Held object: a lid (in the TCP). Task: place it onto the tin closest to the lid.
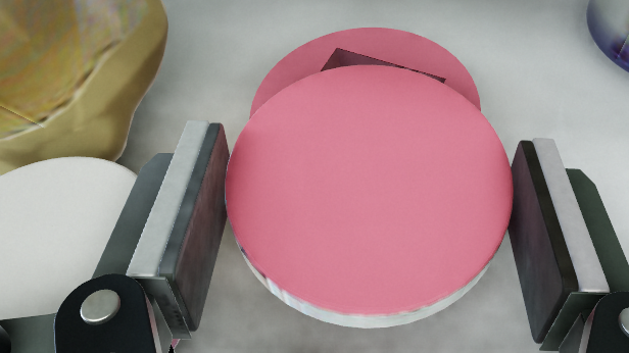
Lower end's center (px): [369, 186]
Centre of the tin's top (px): [363, 105]
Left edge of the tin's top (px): [248, 120]
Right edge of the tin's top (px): [478, 89]
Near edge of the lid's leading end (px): [387, 327]
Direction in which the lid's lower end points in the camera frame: [-0.02, 0.58, 0.81]
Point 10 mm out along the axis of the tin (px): [360, 81]
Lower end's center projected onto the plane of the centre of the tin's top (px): [371, 197]
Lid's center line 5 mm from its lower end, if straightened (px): [367, 175]
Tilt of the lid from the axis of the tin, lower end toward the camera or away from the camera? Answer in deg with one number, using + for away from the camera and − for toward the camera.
2
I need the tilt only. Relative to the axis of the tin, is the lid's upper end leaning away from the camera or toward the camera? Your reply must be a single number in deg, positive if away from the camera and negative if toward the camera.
-2
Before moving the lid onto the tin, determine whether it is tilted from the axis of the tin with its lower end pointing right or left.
Left
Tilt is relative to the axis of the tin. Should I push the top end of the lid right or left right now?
Left
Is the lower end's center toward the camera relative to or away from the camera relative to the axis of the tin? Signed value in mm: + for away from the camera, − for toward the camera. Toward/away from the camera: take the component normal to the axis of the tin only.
-30
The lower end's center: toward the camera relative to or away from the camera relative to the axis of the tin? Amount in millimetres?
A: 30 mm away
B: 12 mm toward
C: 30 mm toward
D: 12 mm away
C
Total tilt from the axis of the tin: 5°
